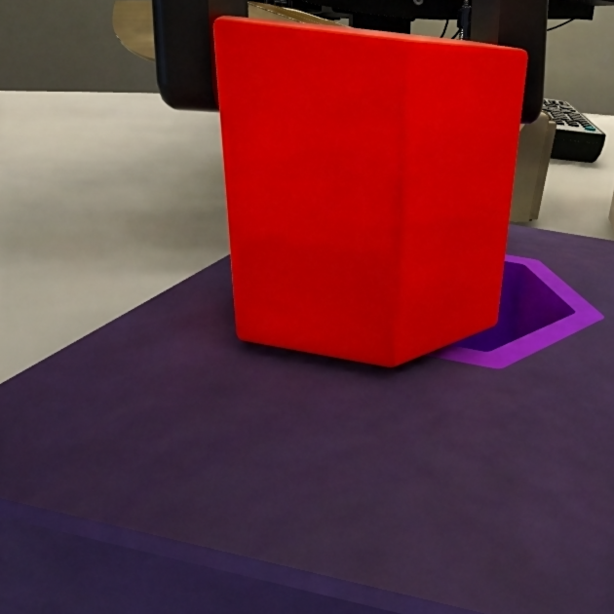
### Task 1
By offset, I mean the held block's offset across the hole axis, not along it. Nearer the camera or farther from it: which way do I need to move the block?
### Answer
Farther from it.
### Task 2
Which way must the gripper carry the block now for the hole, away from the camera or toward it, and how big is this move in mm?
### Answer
Away from the camera, 11.4 mm.
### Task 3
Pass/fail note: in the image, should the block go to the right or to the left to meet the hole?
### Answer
To the right
